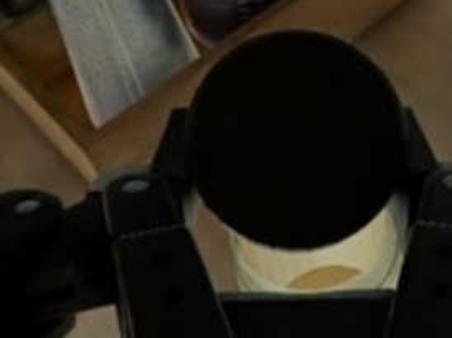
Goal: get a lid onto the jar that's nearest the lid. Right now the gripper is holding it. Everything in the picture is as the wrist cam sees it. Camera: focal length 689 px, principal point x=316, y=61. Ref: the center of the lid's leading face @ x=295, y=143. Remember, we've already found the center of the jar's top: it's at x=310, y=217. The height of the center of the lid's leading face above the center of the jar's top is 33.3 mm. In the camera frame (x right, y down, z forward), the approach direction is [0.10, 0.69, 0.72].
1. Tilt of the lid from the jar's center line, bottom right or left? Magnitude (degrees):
5° left
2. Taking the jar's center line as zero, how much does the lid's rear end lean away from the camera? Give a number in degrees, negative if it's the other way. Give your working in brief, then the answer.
If it were straight, the lid would be seen about 38° from end-on
It's seen about 11° from end-on
Its rear end leans 38 - 11 = 27° closer to the camera, so its bottom points farther from the camera
So: -27
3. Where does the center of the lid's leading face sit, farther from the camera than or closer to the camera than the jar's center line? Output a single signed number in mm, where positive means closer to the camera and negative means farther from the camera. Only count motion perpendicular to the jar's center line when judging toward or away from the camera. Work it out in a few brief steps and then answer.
Bottom at x=295, y=143, jar at x=310, y=217
Gap along the axis ≈ 33.3 mm
Pushed straight on, it lands at x=310, y=217
Its miss has a component of 0.7 px farther from the camera
Scale that way ≈ 3.23 px/mm
Offset = 0.7 / 3.23 = 0.2 mm
So: -0.2
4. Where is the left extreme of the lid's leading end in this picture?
x=188, y=164
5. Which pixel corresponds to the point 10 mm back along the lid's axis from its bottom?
x=297, y=134
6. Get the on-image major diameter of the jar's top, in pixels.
167
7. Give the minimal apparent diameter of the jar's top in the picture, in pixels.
145
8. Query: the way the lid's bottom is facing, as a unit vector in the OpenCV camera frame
[-0.08, 0.30, 0.95]
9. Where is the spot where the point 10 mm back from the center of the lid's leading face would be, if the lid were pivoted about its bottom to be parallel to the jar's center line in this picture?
x=289, y=116
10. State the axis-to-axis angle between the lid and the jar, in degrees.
28
